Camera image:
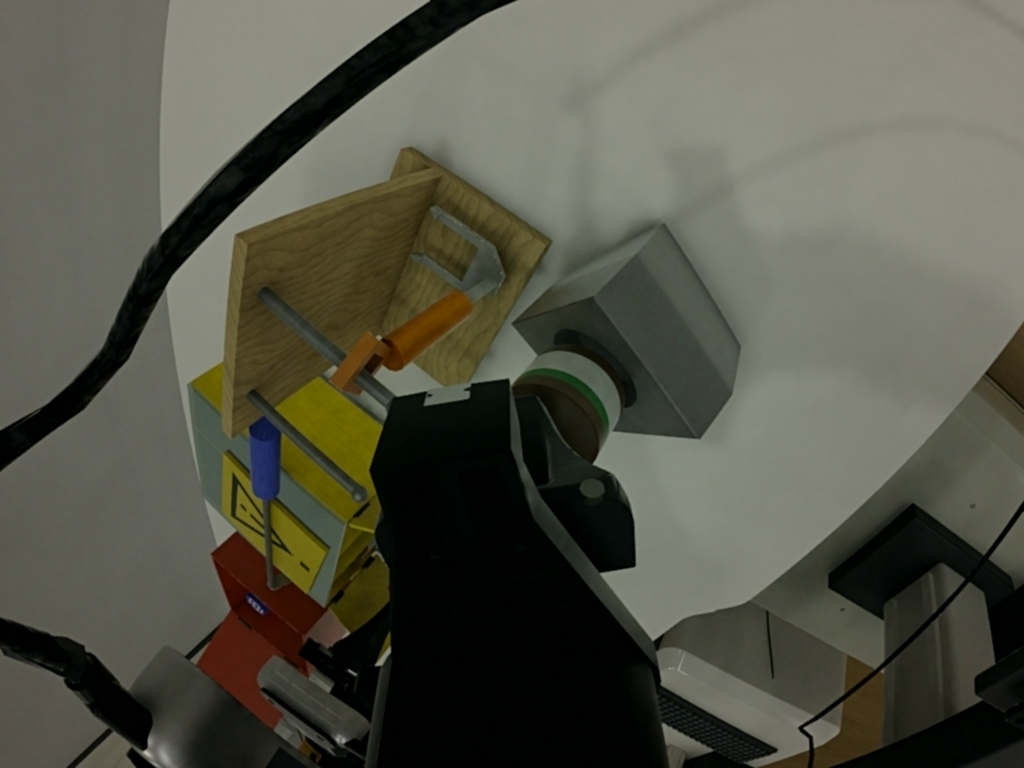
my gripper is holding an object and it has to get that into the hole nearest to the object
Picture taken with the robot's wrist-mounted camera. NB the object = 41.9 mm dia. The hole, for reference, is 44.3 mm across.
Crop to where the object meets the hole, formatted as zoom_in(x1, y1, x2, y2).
zoom_in(500, 310, 690, 500)
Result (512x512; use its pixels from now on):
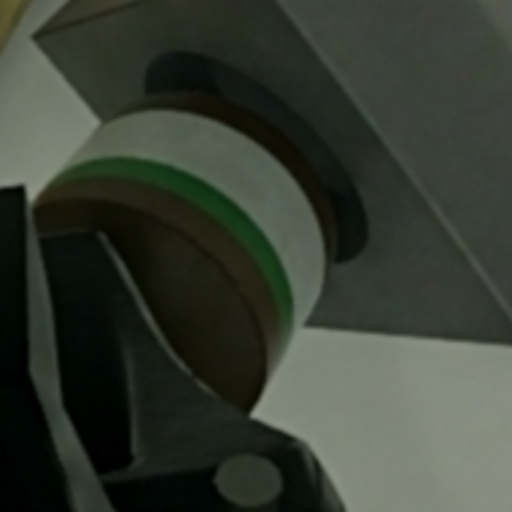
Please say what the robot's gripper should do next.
Swing the object's tail end 5° to the left and 28° further from the camera, pivoting on its leading end. Then slide it straight in.
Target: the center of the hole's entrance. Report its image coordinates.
(252, 160)
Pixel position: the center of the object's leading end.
(209, 208)
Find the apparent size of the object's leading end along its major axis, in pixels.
270 px
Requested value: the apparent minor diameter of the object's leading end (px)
208 px
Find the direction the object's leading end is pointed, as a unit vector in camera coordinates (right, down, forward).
[0.46, -0.52, 0.72]
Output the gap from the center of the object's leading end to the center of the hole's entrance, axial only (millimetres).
10.9 mm
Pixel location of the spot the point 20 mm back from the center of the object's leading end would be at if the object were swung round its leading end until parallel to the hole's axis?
(124, 300)
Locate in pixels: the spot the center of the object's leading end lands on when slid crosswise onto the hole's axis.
(208, 208)
